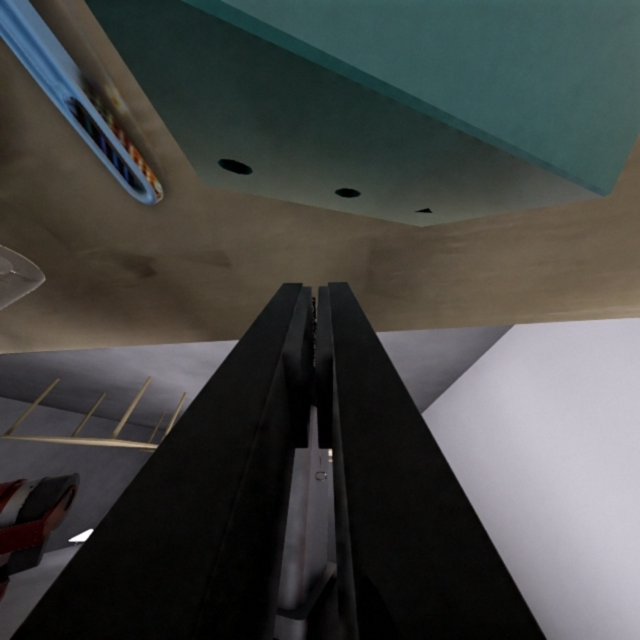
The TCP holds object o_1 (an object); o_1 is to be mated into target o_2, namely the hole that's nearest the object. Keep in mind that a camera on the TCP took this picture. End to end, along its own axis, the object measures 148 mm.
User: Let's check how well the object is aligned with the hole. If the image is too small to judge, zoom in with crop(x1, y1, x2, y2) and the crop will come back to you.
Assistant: crop(170, 130, 430, 390)
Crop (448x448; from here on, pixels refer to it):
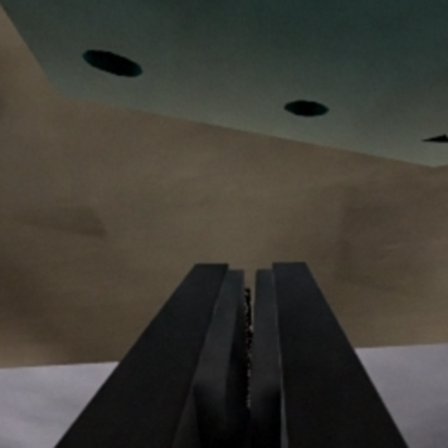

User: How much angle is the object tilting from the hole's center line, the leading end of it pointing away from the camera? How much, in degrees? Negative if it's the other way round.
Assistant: -15

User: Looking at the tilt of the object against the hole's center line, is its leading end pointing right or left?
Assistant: Left

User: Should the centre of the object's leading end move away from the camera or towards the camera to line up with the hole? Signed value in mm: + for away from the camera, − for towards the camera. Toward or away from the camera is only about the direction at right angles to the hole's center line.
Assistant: 0.8
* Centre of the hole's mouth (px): [306, 109]
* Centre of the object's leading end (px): [247, 288]
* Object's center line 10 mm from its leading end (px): [249, 332]
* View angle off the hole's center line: 73 degrees
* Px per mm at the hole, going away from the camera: 2.2
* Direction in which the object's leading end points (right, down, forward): [-0.02, -0.85, -0.53]
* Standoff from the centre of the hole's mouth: 30.3 mm
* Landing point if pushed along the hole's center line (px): [261, 103]
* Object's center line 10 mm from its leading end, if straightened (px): [244, 337]
